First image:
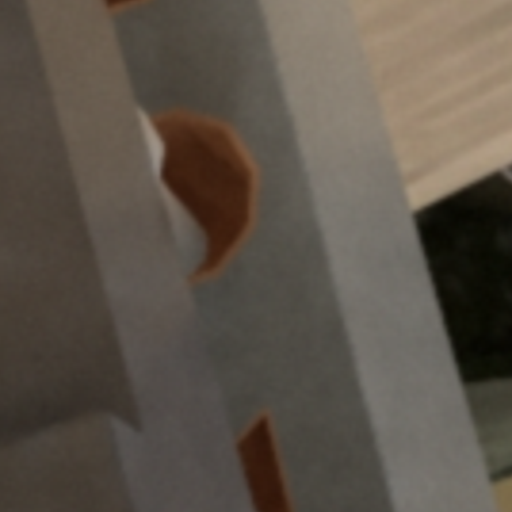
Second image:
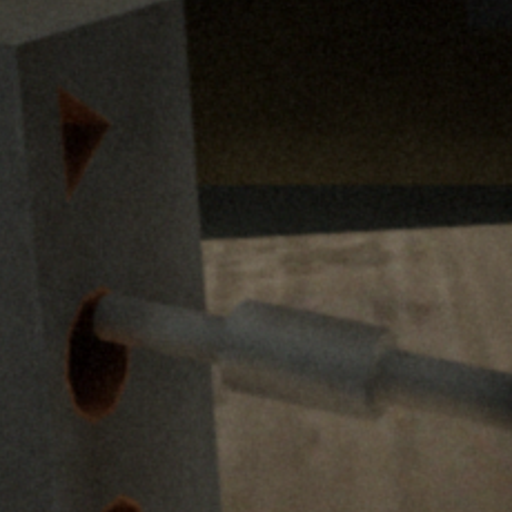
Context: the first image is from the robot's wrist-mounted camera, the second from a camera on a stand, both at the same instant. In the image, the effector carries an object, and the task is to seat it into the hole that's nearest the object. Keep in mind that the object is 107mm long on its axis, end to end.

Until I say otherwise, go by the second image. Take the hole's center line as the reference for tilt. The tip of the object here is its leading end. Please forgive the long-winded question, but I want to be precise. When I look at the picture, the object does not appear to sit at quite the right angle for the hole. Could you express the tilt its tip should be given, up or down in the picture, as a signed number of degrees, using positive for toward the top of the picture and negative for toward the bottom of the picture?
-7°
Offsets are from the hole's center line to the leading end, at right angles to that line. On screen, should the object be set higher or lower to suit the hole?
lower
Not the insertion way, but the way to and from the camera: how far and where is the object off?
1.4 mm too close to the camera
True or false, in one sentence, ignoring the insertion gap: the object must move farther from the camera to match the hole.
True, it must move farther from the camera.
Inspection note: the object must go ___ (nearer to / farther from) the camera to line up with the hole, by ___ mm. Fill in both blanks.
Farther from, 1.4 mm
